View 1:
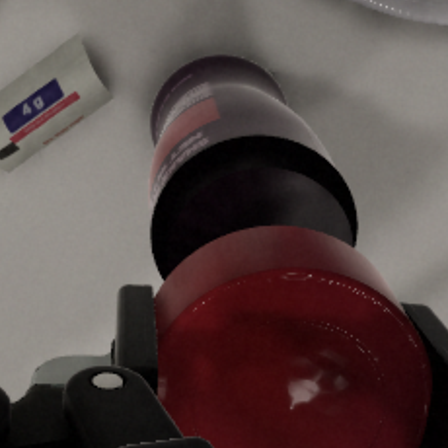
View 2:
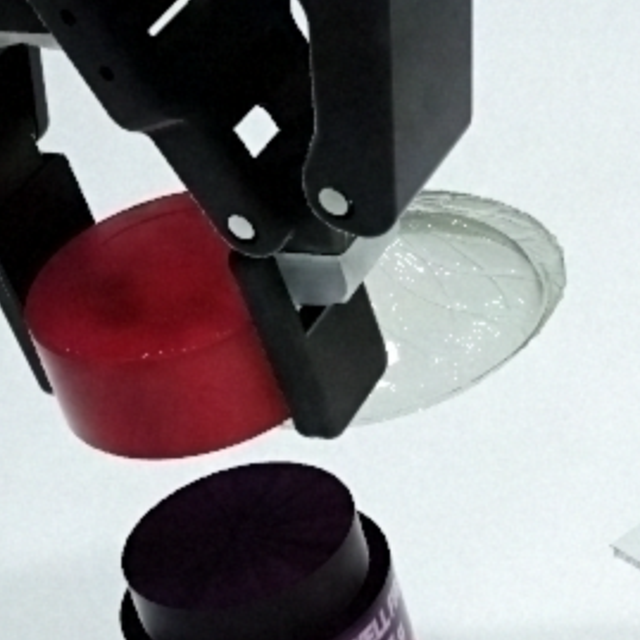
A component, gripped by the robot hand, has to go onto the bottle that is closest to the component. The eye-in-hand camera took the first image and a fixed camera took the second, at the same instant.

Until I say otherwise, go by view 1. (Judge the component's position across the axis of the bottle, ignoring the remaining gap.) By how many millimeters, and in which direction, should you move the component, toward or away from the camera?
2.7 mm toward the camera
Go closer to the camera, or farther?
Closer.
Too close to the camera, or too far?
Too far.
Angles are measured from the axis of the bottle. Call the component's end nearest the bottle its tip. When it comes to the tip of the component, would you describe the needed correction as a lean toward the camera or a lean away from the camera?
Toward
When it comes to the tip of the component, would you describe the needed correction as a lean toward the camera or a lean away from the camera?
Toward
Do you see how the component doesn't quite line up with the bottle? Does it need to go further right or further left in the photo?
It needs to go further right.
